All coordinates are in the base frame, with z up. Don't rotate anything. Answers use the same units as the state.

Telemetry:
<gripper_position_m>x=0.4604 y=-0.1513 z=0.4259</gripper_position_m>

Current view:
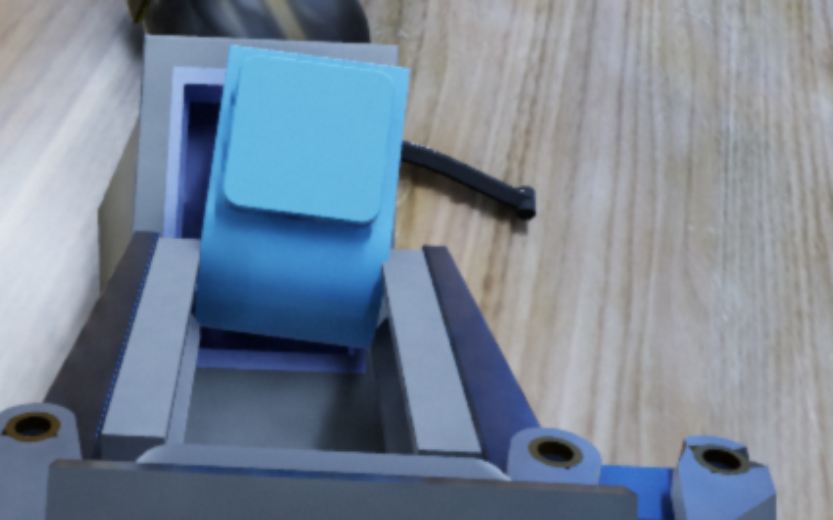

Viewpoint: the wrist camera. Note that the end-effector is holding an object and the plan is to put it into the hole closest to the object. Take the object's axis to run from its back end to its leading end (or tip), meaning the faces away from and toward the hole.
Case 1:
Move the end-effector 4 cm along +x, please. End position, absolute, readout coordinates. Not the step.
x=0.5004 y=-0.1513 z=0.4259
